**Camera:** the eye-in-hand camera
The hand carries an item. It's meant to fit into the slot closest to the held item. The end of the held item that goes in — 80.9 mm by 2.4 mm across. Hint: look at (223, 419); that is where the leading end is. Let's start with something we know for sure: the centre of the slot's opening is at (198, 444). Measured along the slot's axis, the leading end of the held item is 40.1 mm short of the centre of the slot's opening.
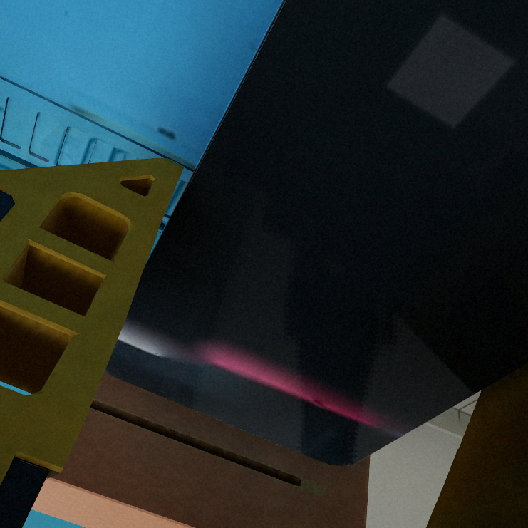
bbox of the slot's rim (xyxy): [88, 400, 301, 484]
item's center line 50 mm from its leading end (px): (308, 338)
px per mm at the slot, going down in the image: 2.8
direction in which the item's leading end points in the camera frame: [-0.43, 0.57, 0.70]
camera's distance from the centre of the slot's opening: 21.3 cm
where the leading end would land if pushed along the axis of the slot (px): (178, 462)
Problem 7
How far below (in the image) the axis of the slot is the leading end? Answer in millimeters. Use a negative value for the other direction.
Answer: 7.0
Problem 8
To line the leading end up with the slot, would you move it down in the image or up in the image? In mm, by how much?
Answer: up, 7.0 mm
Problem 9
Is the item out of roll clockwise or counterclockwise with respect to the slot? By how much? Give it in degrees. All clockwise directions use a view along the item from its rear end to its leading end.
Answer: clockwise, 1 degree
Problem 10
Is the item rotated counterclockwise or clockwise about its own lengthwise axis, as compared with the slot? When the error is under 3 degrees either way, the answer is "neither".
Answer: neither
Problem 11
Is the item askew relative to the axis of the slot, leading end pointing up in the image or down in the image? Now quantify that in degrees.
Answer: down, 1 degree
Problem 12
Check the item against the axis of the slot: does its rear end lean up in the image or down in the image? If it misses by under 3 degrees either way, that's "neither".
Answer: neither
